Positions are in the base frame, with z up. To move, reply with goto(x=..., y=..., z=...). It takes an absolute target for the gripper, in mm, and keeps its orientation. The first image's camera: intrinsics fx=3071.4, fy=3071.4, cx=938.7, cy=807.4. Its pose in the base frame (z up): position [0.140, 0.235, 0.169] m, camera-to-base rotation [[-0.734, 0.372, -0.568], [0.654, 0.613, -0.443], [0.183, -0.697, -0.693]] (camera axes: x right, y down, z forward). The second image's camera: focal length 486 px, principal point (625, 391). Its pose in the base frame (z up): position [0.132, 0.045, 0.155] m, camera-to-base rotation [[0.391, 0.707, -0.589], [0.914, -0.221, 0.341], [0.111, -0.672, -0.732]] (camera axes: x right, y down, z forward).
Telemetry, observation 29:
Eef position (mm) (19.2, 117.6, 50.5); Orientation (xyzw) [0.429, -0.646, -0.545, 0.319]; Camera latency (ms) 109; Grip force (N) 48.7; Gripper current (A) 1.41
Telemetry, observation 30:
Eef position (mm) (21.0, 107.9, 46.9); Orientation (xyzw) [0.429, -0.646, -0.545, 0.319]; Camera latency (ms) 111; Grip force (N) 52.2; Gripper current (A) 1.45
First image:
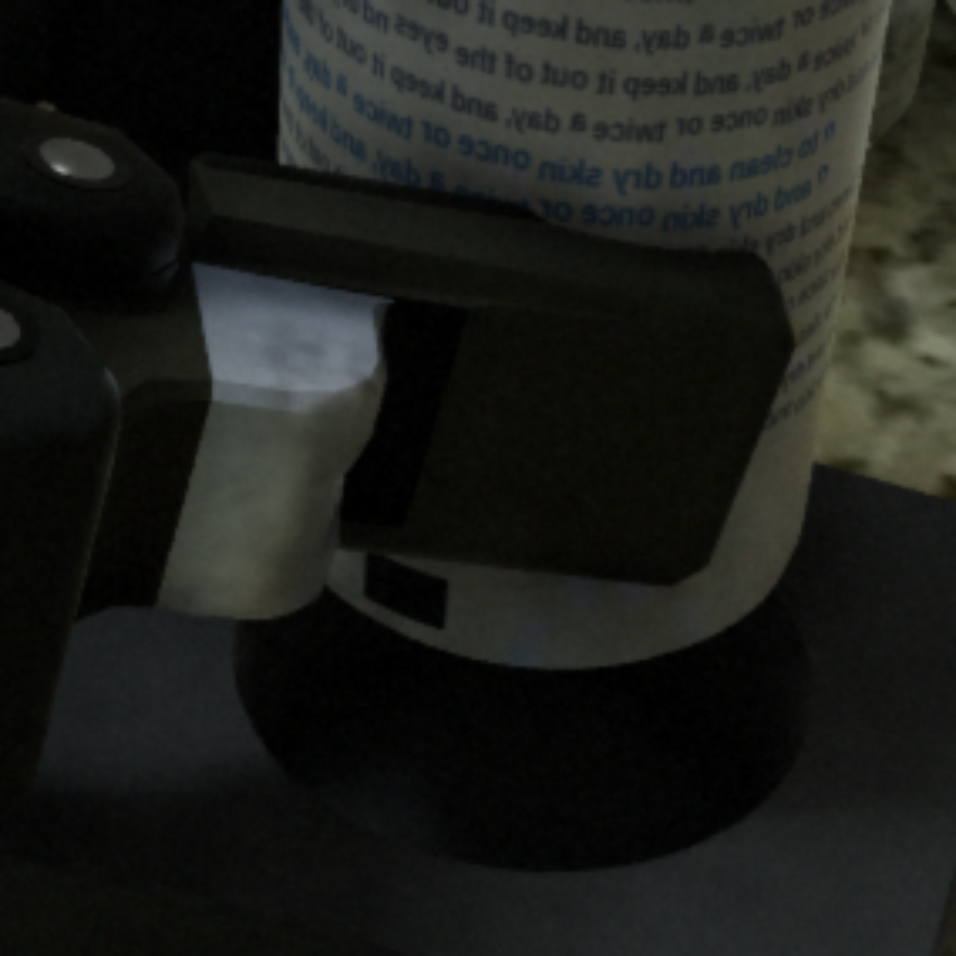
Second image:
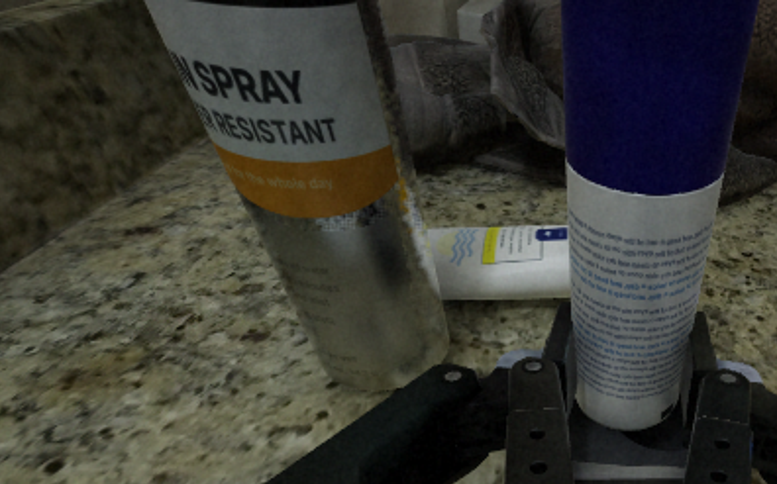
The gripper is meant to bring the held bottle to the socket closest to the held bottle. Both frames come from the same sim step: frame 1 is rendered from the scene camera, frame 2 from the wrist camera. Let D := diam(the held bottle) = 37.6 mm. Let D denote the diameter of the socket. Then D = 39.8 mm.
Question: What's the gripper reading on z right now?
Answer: 46.9
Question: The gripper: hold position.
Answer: goto(x=21.0, y=107.9, z=46.9)
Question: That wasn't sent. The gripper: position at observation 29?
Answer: (19.2, 117.6, 50.5)
